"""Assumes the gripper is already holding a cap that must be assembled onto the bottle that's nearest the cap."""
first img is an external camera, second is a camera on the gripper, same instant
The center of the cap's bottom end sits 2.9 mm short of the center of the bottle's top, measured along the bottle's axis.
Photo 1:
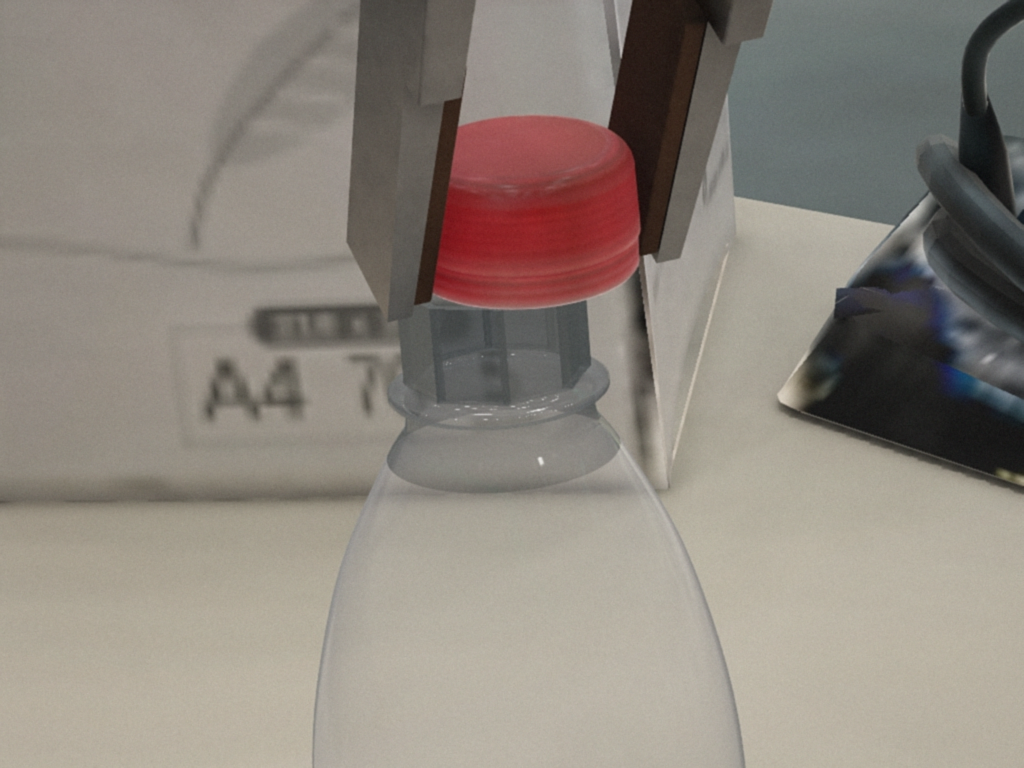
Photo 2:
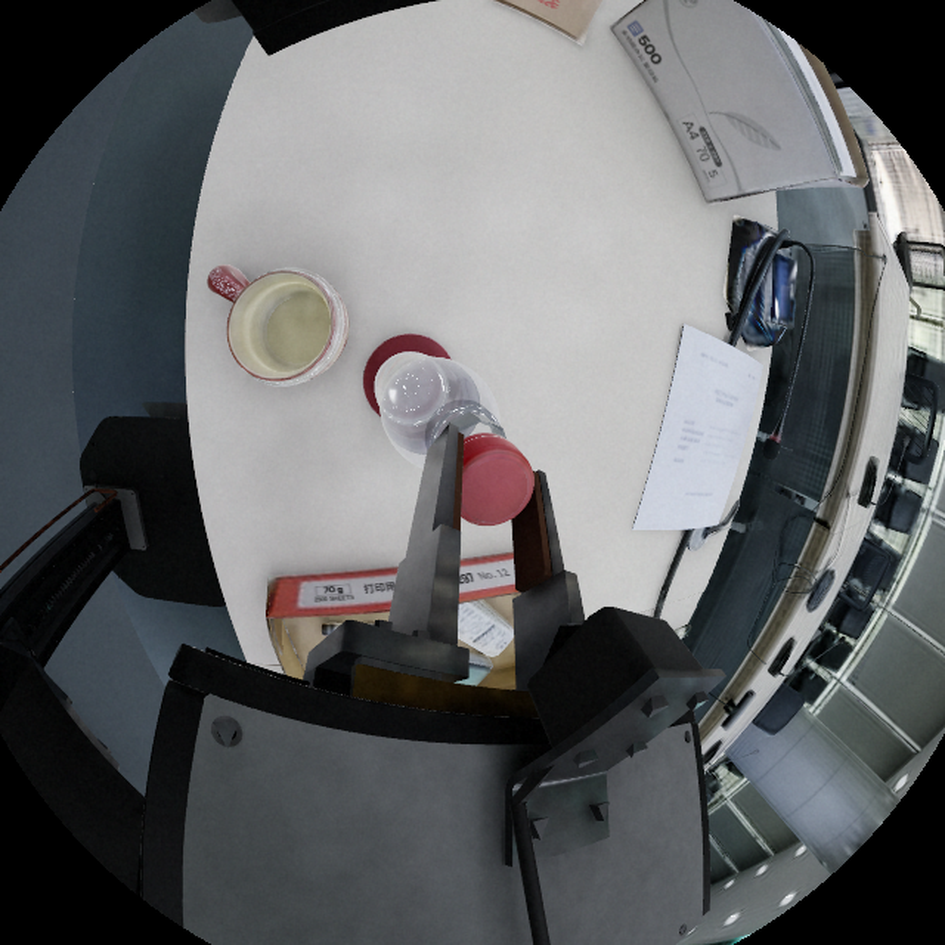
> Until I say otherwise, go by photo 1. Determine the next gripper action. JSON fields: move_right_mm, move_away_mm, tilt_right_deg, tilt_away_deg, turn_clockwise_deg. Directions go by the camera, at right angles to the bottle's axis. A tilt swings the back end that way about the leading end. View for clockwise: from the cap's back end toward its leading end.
{"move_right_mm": -5.4, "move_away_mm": 3.8, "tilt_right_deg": -1, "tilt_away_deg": 4, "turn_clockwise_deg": 0}
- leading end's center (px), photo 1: (527, 267)
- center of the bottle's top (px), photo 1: (490, 281)
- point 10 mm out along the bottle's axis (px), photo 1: (484, 214)
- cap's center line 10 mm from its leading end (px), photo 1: (523, 201)
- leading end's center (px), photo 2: (481, 471)
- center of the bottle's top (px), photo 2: (478, 452)
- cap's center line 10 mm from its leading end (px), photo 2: (488, 481)
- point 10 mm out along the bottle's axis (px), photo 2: (486, 460)
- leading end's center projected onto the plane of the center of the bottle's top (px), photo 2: (479, 468)
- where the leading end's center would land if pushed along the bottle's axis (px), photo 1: (528, 286)

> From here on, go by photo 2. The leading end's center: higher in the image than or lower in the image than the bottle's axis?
lower

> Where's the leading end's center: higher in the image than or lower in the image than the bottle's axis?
lower
